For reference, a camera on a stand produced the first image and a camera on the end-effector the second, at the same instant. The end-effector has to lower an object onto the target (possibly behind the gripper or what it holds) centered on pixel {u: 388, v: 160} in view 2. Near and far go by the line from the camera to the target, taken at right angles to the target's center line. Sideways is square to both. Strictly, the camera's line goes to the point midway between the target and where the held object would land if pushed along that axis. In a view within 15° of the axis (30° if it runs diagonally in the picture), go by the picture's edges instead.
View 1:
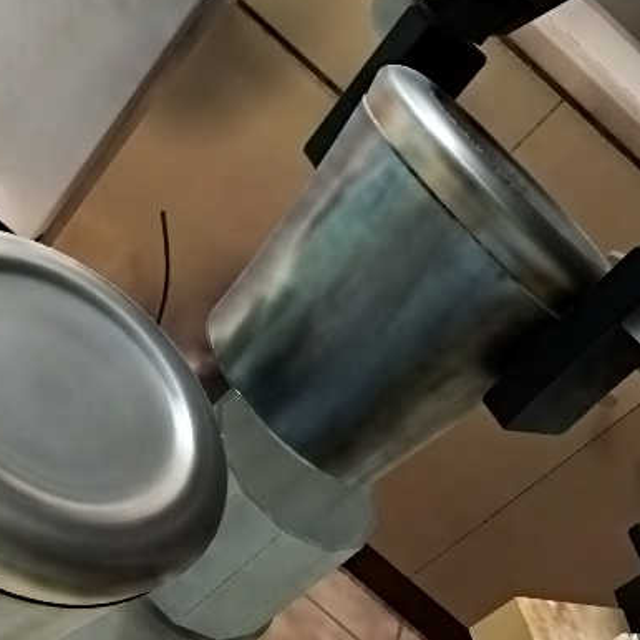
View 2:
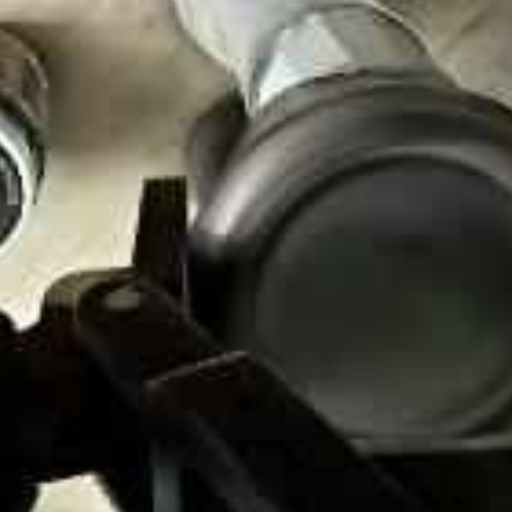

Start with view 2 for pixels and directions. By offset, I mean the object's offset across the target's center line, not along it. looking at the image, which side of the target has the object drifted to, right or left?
left

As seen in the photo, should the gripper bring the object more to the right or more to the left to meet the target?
It should bring it more to the right.

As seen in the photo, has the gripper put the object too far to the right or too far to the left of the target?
It has put it too far to the left.

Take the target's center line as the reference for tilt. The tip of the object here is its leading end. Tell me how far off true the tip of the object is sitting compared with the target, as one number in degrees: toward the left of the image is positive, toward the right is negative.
-6°

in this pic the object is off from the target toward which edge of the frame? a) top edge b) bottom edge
b

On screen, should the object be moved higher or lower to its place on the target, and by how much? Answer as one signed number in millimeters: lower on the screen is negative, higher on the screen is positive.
+3 mm

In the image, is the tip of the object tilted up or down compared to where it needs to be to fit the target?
down

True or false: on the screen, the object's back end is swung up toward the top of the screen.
True
